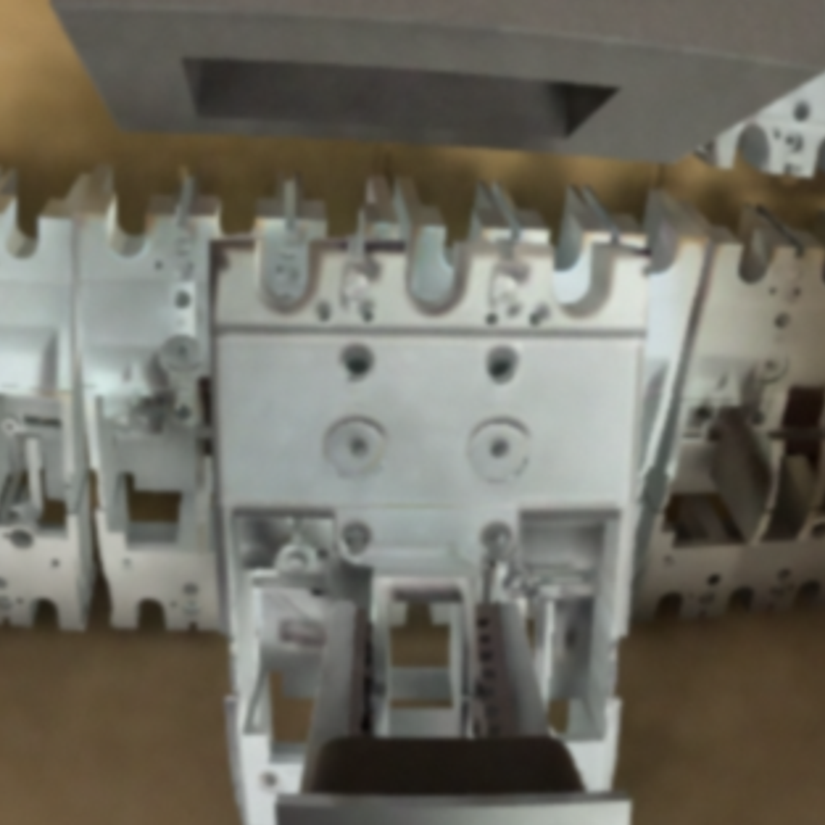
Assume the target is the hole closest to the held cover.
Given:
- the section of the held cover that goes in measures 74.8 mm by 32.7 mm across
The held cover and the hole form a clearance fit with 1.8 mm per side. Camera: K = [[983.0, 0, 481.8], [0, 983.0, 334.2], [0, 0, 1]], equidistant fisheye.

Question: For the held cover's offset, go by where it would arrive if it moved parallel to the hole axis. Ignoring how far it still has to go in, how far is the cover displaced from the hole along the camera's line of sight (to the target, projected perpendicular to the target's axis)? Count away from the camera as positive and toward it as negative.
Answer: -2.8 mm

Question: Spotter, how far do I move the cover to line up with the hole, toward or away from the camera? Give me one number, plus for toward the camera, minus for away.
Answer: -2.8 mm

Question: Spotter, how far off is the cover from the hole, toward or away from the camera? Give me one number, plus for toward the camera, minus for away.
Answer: +2.8 mm

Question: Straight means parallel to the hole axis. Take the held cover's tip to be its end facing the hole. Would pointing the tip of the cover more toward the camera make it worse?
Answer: Yes

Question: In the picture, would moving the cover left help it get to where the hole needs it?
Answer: Yes

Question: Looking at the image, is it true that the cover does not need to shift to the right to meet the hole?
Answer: Yes
